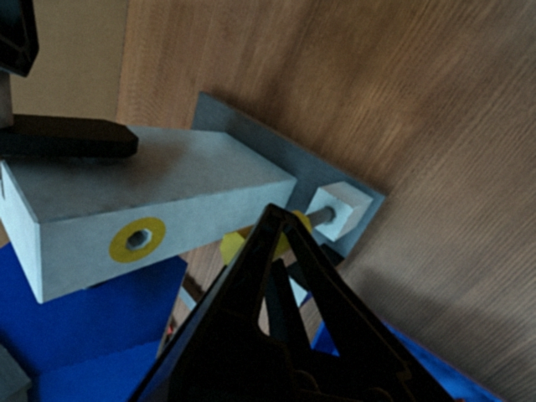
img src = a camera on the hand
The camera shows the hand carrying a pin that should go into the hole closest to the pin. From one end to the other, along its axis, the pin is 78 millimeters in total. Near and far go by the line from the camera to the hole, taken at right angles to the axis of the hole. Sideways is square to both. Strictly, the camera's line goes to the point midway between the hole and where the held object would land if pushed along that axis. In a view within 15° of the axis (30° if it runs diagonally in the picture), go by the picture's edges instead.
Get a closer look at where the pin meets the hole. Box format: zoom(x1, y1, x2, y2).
zoom(280, 160, 380, 260)
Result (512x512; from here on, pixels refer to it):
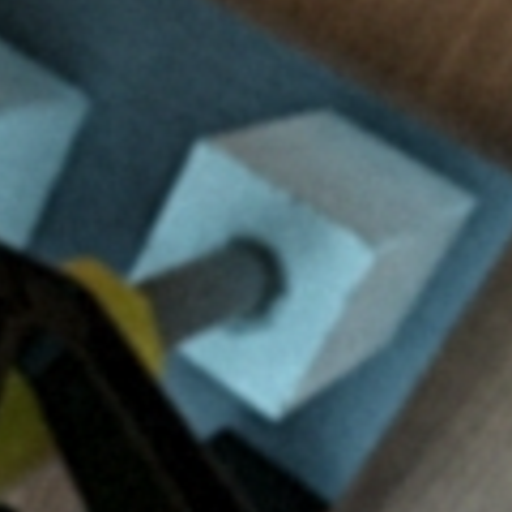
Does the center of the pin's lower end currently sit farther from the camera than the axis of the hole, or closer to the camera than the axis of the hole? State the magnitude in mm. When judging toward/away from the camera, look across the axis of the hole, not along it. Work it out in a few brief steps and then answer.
Leading end at (247,272), hole at (237,280)
Gap along the axis ≈ 0.2 mm
Pushed straight in, it lands at (248,272)
Its miss has a component of 13.2 px closer to the camera
Scale that way ≈ 7.75 px/mm
Offset = 13.2 / 7.75 = 1.7 mm
=> 1.7 mm closer
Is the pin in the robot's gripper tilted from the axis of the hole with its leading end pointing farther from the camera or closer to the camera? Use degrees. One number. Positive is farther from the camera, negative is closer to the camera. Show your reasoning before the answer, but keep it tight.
If it were straight, the pin would be seen about 27° from end-on
It's seen about 27° from end-on
Its back end leans 27 - 27 = 0°
=> 0
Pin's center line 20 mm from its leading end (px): (166,309)
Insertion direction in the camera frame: [0.60, -0.15, 0.78]
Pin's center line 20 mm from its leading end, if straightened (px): (167,309)
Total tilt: 0 degrees
